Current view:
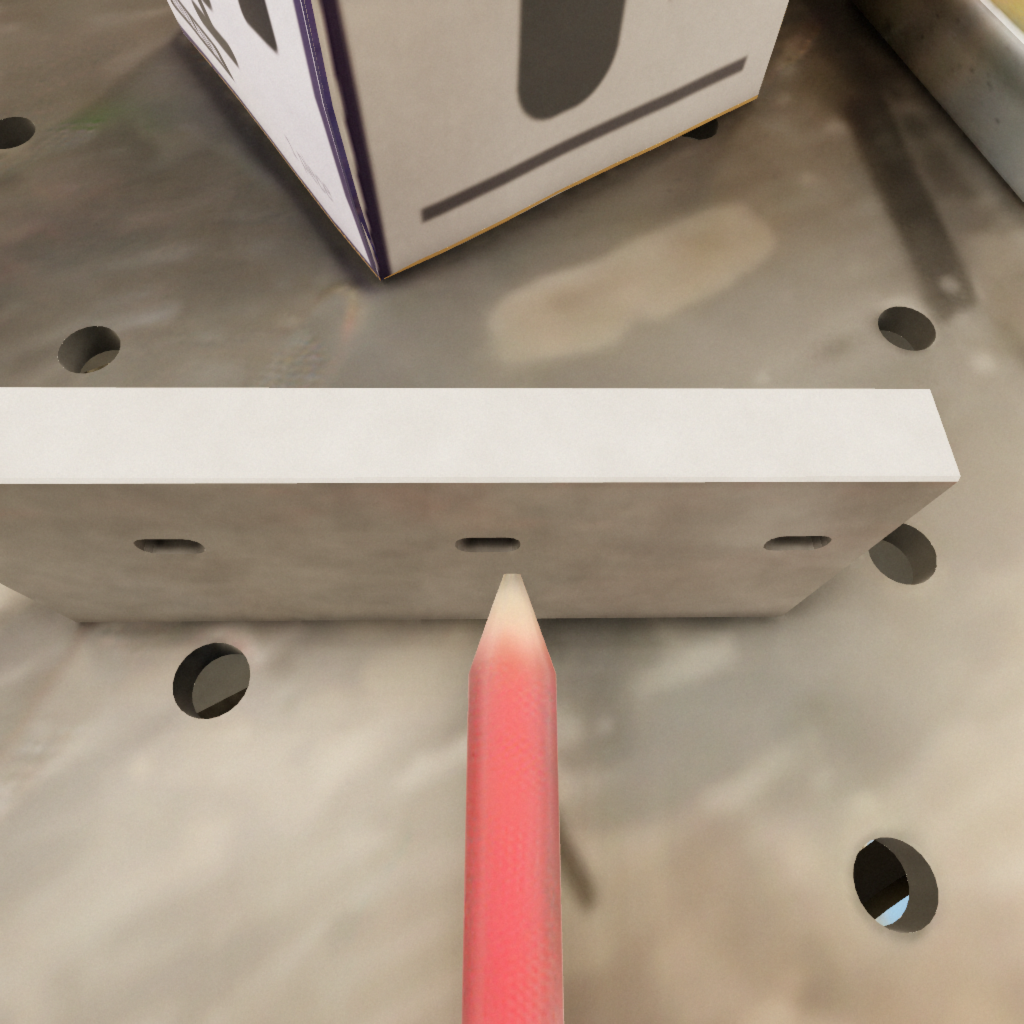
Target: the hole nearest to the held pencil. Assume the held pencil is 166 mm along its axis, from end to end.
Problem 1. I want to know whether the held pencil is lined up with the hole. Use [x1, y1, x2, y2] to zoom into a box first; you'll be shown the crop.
[250, 440, 670, 860]
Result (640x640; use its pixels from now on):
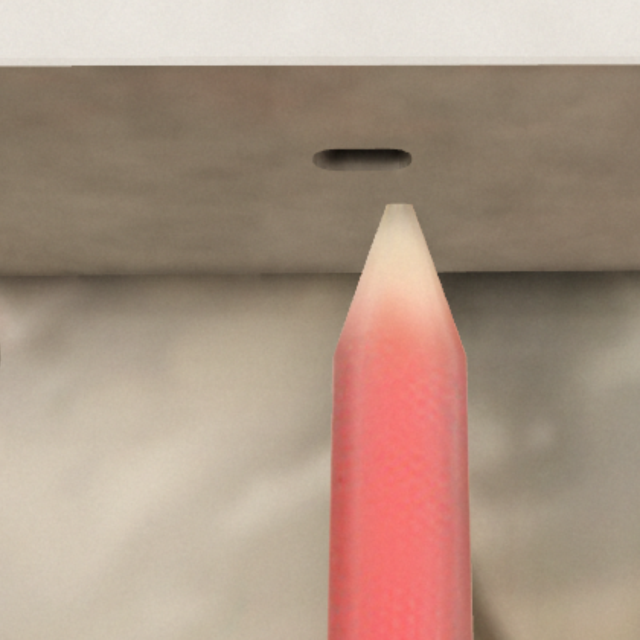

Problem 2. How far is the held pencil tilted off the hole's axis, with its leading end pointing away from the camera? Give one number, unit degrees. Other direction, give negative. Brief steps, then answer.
If it were straight, the held pencil would be seen about 69° from end-on
It's seen about 76° from end-on
Its rear end leans 76 - 69 = 7° further from the camera, so its leading end points nearer to the camera
Final answer: -7

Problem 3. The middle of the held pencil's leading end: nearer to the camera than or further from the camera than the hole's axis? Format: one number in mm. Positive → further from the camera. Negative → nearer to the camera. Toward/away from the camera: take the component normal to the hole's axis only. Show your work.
Leading end at (399, 205), hole at (362, 160)
Gap along the axis ≈ 7.0 mm
Pushed straight in, it lands at (398, 141)
Its miss has a component of 17.8 px nearer to the camera
Scale that way ≈ 3.78 px/mm
Offset = 17.8 / 3.78 = 4.7 mm
Final answer: -4.7

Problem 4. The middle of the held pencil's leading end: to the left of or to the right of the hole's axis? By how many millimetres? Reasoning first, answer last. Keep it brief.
Leading end at (399, 205), hole at (362, 160)
Gap along the axis ≈ 7.0 mm
Pushed straight in, it lands at (398, 141)
Its miss has a component of 35.9 px to the right
Scale that way ≈ 9.44 px/mm
Offset = 35.9 / 9.44 = 3.8 mm
Final answer: right, 3.8 mm
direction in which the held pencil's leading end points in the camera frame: [0.00, -0.94, 0.33]
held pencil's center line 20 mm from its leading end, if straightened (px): (402, 409)
